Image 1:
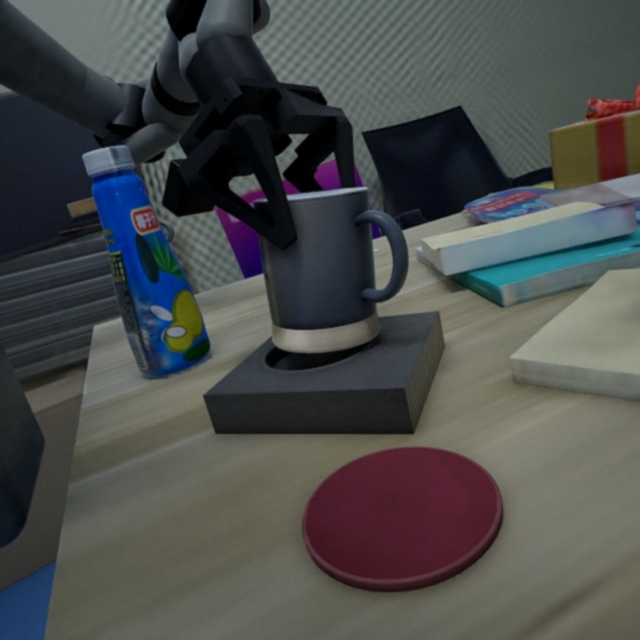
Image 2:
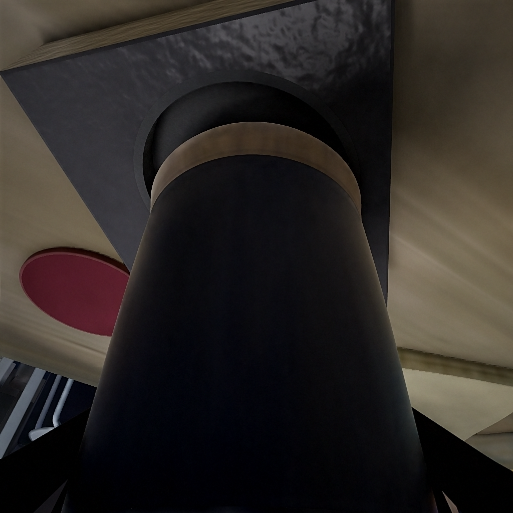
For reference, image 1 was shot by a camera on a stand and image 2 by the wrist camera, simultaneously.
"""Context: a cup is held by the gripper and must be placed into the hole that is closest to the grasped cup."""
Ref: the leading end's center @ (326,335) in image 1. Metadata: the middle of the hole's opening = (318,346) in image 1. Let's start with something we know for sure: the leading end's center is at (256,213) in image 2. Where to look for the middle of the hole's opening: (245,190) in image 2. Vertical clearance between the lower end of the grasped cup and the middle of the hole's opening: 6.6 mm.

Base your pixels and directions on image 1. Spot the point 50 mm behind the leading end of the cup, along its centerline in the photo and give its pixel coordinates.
(318,271)

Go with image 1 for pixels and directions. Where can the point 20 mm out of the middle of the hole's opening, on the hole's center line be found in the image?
(312,322)

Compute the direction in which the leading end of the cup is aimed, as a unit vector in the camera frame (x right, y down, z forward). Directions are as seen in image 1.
[0.12, 0.95, 0.27]

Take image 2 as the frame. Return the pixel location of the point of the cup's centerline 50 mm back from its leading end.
(253,322)

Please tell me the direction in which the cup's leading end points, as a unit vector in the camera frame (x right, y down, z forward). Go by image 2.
[0.02, -0.76, 0.65]

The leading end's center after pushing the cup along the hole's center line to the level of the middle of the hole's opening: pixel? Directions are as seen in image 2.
(257,203)

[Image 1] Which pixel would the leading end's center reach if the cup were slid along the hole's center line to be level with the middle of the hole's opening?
(328,343)

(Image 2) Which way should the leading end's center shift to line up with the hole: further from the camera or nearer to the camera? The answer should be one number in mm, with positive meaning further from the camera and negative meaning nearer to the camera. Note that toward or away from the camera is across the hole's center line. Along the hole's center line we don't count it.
-5.4

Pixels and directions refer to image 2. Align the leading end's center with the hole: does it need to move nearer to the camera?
Yes

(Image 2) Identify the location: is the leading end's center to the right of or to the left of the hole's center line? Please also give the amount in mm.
Right, 5.9 mm

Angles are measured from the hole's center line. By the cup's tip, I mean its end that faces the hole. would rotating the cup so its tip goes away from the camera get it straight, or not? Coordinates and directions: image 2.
yes

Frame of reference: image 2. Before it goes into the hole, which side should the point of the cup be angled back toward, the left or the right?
It should be angled back toward the right.

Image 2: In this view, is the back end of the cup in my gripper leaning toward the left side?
No

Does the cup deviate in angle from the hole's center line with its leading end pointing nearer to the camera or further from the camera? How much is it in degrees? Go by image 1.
Nearer, 1°
